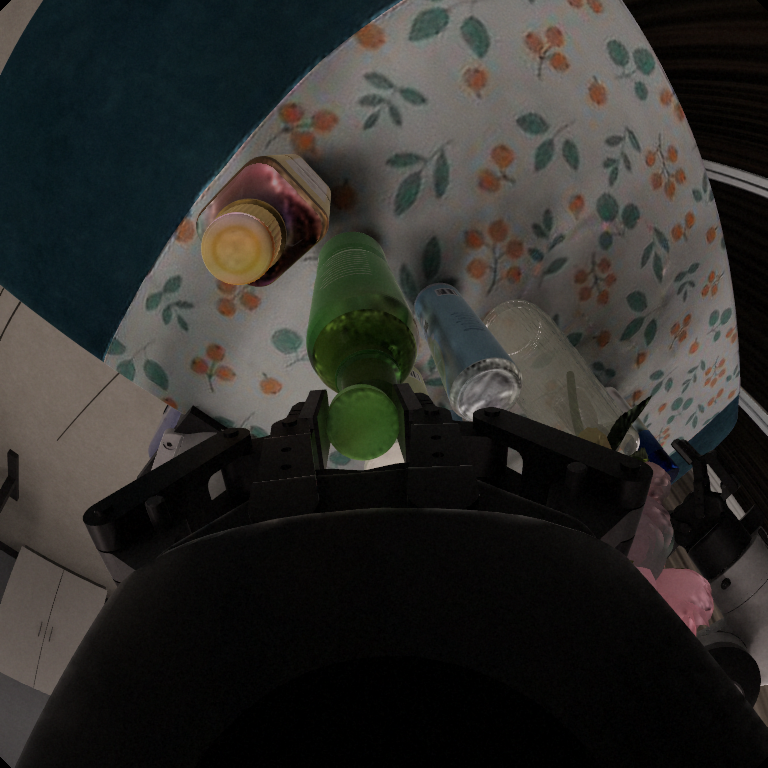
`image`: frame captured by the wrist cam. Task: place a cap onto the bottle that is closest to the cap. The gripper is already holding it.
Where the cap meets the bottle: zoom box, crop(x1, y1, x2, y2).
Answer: crop(290, 320, 440, 470)
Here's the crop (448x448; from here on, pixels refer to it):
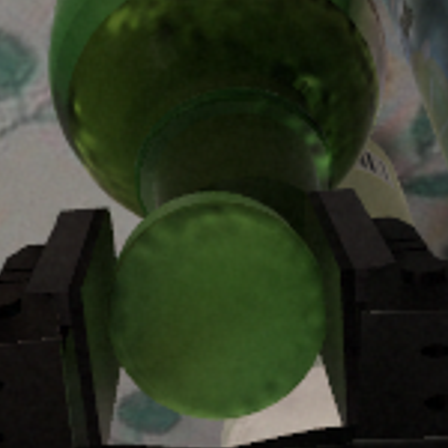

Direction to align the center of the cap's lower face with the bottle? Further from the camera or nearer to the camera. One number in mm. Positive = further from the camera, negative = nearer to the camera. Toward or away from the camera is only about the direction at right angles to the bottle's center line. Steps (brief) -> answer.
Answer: Leading end at (213, 293), bottle at (245, 248)
Gap along the axis ≈ 8.2 mm
Pushed straight on, it lands at (209, 256)
Its miss has a component of 4.1 px further from the camera
Scale that way ≈ 5.16 px/mm
Offset = 4.1 / 5.16 = 0.8 mm
=> -0.8

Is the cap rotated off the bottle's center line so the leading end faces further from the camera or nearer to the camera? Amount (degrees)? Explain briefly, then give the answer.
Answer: If it were straight, the cap would be seen about 42° from end-on
It's seen about 9° from end-on
Its tail end leans 42 - 9 = 33° nearer to the camera, so its leading end points further from the camera
=> Further, 33 degrees
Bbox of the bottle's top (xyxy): [158, 177, 331, 312]
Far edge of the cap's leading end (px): (228, 390)
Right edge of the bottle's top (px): (332, 236)
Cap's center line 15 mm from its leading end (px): (217, 310)
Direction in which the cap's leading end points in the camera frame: [-0.09, -0.06, 0.99]
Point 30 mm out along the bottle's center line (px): (267, 395)
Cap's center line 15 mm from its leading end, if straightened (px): (221, 367)
